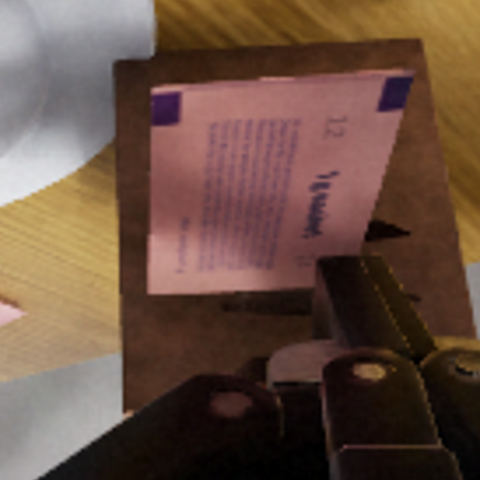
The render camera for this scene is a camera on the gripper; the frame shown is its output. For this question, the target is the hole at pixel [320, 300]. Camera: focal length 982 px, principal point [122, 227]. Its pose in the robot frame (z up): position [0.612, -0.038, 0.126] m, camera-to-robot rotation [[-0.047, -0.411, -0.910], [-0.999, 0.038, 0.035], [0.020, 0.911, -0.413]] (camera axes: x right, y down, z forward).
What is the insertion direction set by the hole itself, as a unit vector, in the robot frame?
[-1.00, 0.00, 0.00]
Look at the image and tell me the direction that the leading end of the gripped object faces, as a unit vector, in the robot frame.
[-1.00, 0.01, 0.08]
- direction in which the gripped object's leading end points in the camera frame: [0.04, 0.48, 0.87]
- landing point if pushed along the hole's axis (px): [242, 324]
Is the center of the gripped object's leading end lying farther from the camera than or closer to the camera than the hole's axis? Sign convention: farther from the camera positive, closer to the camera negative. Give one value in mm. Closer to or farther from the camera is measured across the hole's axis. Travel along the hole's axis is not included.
-9.4
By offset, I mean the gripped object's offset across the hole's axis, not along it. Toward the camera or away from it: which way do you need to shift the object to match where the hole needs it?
Away
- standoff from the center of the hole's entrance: 18.9 mm
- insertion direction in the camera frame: [0.05, 0.41, 0.91]
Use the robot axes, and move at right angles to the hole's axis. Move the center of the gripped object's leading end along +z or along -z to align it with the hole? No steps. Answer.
-z
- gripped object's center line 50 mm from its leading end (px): [277, 128]
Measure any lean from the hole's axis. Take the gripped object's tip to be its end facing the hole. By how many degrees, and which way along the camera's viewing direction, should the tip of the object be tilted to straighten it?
5° away from the camera
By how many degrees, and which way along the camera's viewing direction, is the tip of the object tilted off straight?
5° toward the camera
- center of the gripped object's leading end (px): [248, 290]
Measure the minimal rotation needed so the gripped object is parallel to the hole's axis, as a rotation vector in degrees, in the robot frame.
[0, -5, 1]
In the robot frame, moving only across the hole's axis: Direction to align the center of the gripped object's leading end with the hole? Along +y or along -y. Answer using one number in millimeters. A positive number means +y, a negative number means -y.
-15.6
